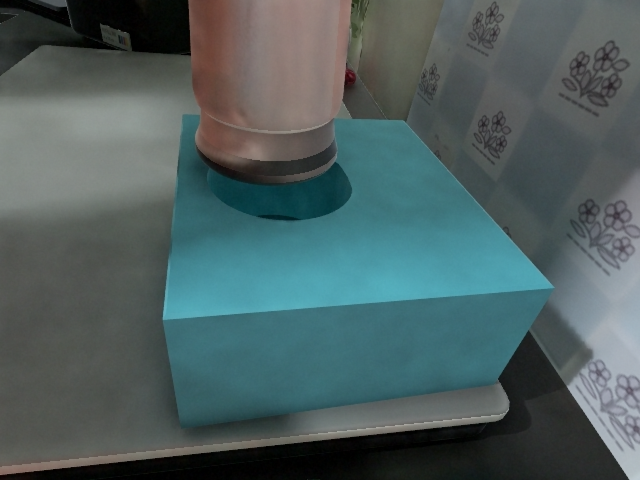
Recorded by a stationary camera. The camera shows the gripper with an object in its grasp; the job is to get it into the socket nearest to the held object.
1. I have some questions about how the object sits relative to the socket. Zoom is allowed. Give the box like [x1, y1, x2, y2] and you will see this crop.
[150, 0, 540, 390]
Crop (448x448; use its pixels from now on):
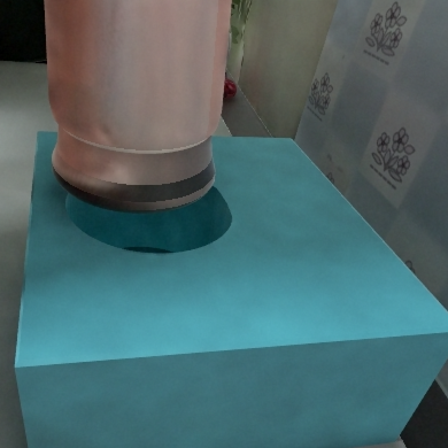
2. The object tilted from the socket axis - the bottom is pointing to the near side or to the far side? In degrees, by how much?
1° to the far side
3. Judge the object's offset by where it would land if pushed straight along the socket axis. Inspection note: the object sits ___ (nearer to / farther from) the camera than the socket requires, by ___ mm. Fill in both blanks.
Farther from, 6.3 mm
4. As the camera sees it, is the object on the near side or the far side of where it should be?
the far side
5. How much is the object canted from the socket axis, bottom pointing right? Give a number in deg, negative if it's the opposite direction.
1
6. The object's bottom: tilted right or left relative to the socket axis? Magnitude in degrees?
1° right
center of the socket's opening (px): (150, 203)
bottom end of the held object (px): (135, 171)
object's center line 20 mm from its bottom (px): (137, 103)
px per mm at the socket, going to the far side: 1.7
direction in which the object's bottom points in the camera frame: [-0.10, 0.78, 0.62]
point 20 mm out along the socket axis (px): (155, 137)
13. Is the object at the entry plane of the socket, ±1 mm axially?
no
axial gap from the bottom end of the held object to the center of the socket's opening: 6.5 mm
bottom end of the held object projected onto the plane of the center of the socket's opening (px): (134, 192)
